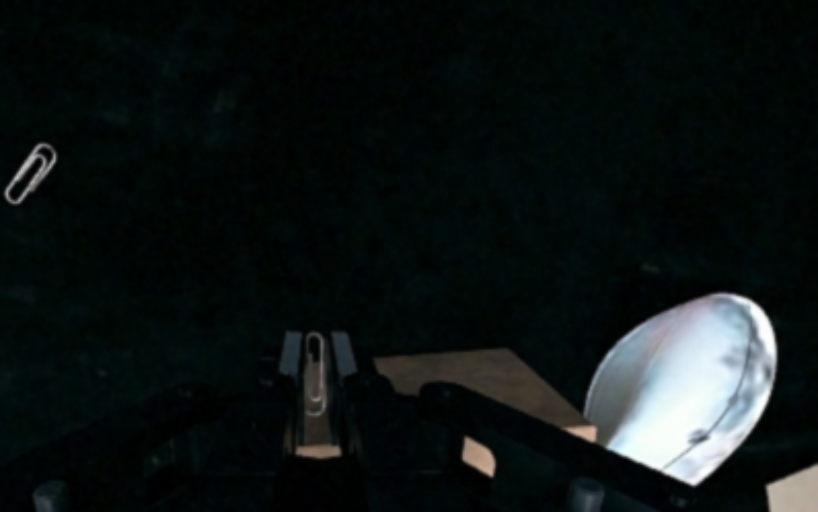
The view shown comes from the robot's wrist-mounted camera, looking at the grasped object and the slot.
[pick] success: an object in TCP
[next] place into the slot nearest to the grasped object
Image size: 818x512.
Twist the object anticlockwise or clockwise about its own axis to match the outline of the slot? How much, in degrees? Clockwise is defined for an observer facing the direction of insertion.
Unclear from this view: somewhere between 3 degrees clockwise and 36 degrees anticlockwise. I'd look again from closer, or from another side.
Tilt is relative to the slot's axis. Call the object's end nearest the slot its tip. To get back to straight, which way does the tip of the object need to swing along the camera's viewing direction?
Away from the camera
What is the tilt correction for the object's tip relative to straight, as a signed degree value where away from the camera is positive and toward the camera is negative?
+10°
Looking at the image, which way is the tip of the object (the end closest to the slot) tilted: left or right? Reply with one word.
left
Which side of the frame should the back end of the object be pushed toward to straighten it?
Left
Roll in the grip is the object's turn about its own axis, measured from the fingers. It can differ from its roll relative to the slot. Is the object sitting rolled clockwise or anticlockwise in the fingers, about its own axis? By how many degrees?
Can't tell exactly from this view: somewhere between 18 degrees clockwise and 21 degrees anticlockwise. I'd look again from closer, or from another side.
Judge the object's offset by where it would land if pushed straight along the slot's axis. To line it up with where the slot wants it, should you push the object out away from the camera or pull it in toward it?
Push out
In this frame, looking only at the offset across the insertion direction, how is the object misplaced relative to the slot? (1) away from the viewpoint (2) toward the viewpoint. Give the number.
2
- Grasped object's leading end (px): (313, 416)
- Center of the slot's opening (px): (315, 410)
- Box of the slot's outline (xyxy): [301, 407, 329, 412]
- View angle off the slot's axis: 64 degrees
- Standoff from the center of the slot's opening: 1.4 mm
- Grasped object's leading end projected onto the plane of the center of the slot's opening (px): (314, 419)
